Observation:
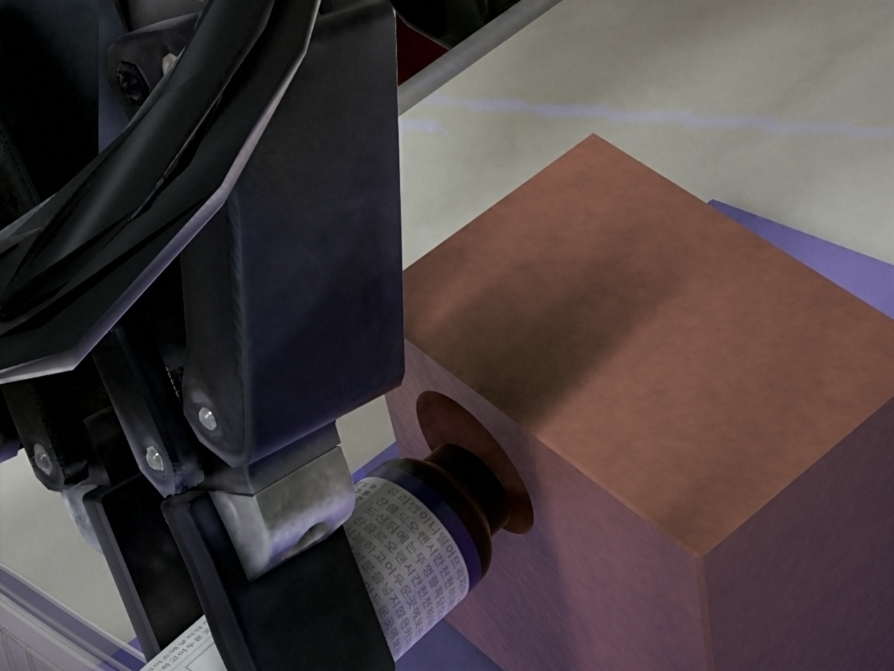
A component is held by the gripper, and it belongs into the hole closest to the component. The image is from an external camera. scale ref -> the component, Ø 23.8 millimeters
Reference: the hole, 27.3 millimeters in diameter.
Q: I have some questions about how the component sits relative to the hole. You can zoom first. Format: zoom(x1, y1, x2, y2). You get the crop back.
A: zoom(330, 291, 710, 671)
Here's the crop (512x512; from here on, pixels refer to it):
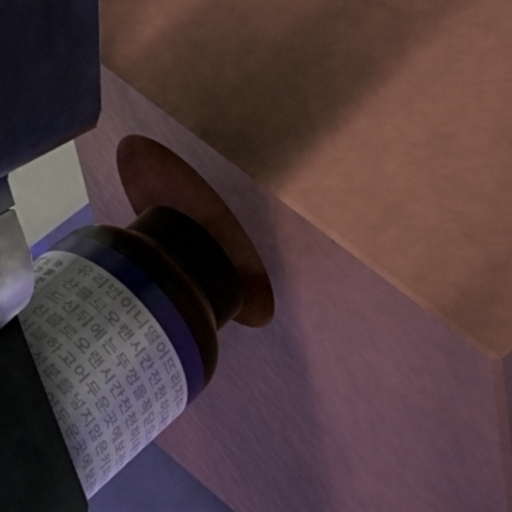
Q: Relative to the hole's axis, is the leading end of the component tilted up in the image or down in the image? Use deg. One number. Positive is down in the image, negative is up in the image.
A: -3
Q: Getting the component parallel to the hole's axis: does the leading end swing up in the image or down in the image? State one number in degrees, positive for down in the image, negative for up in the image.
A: 3
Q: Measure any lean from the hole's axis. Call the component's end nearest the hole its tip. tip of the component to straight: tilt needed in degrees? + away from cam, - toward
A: -8°
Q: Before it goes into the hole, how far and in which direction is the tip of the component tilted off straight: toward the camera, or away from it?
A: 8° away from the camera
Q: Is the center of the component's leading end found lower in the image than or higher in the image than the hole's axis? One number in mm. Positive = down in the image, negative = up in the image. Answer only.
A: 3
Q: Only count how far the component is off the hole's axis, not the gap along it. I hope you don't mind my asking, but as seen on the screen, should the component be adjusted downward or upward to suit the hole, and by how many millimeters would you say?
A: Upward, 3 mm
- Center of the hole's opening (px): (194, 231)
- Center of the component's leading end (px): (191, 261)
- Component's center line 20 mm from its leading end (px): (73, 367)
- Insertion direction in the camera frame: [0.75, -0.56, 0.37]
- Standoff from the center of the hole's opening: 2 mm
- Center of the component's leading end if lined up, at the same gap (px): (179, 243)
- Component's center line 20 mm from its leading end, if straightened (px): (60, 364)
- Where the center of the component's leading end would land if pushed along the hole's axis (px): (206, 249)
